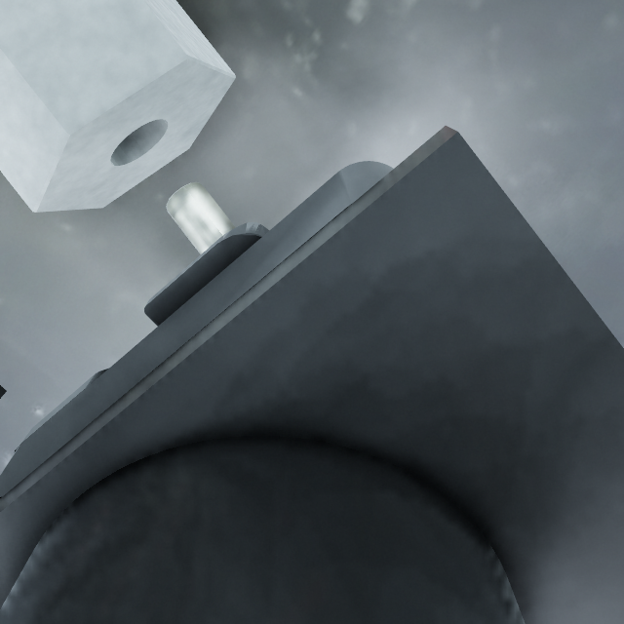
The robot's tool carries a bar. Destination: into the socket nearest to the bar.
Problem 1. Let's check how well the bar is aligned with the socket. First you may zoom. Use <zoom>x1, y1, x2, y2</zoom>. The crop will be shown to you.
<zoom>60, 70, 250, 260</zoom>
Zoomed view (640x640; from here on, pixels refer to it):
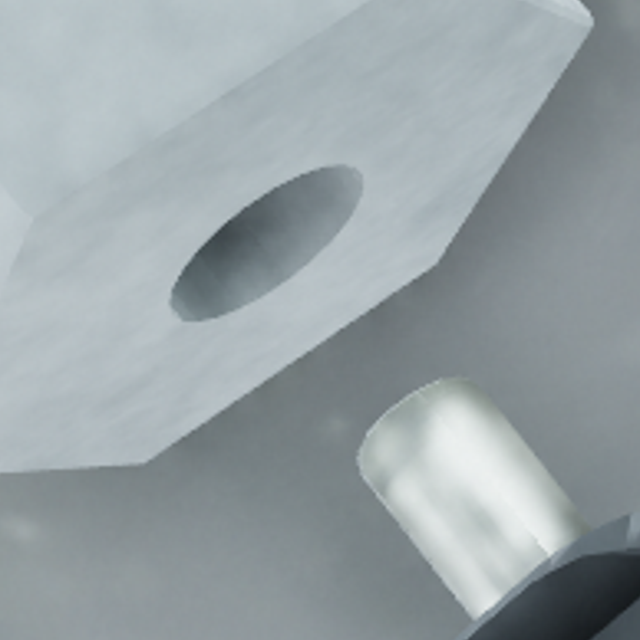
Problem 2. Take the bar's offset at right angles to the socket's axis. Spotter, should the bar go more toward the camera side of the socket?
Yes
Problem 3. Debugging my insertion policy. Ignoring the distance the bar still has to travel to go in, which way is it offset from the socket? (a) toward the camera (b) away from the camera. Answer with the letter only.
b
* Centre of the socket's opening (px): [268, 244]
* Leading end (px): [411, 417]
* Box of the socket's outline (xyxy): [169, 164, 363, 322]
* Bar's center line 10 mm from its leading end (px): [491, 520]
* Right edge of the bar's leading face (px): [470, 372]
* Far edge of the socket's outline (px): [293, 276]
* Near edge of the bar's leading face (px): [395, 397]
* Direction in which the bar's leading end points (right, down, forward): [-0.61, -0.78, 0.08]
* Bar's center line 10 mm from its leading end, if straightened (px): [493, 521]
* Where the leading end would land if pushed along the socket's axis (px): [286, 261]
